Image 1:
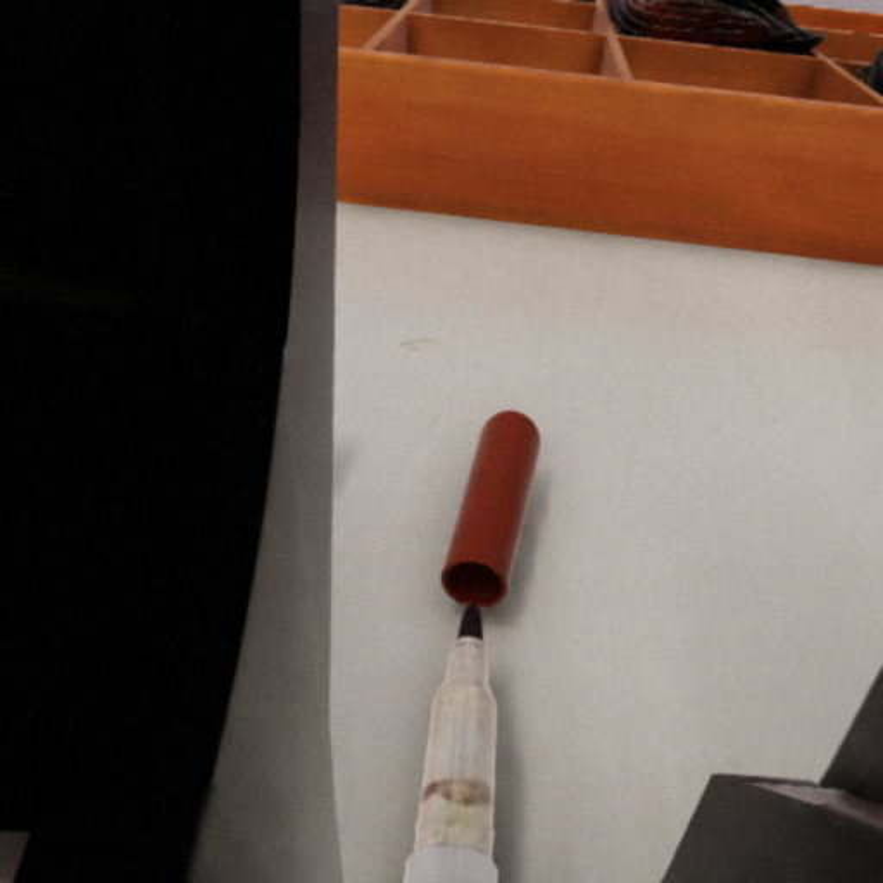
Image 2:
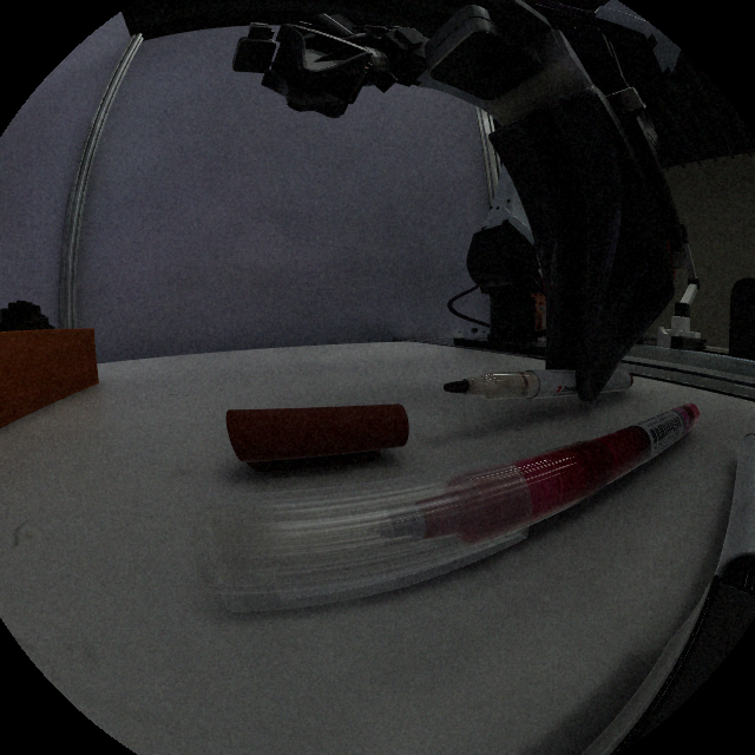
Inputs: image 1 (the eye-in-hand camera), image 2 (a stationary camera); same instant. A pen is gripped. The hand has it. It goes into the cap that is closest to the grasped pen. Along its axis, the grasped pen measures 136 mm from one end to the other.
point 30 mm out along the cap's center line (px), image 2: [495, 414]
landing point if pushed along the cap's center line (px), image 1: [487, 546]
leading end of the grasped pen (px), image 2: [443, 387]
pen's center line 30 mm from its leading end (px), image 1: [456, 808]

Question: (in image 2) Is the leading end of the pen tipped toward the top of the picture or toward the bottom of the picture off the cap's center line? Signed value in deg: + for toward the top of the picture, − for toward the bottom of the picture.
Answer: 0.9

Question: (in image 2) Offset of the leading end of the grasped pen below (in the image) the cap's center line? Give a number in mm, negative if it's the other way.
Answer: -8.8

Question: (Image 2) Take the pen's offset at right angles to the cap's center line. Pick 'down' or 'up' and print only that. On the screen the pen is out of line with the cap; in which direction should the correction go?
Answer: down

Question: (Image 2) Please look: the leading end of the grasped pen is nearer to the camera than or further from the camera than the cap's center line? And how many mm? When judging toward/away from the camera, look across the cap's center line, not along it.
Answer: nearer, 1.2 mm

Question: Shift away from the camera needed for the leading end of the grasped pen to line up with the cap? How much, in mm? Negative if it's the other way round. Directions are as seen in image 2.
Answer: 1.2
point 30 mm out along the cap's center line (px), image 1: [432, 745]
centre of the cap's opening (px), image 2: [401, 425]
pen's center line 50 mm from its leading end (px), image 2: [550, 383]
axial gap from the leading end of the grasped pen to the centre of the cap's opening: 12.4 mm
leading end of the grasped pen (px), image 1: [472, 605]
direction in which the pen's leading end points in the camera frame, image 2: [-0.91, 0.01, -0.41]
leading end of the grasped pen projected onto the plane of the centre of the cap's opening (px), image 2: [400, 390]

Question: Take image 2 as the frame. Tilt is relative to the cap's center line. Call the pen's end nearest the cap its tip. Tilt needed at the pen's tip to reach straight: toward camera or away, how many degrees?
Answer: Away, 7.5°

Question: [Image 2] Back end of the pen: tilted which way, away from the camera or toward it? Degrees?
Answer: Away from the camera, 7.5°
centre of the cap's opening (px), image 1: [473, 584]

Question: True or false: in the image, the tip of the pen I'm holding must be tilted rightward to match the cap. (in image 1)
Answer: True

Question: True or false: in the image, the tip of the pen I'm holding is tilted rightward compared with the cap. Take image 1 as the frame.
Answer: False
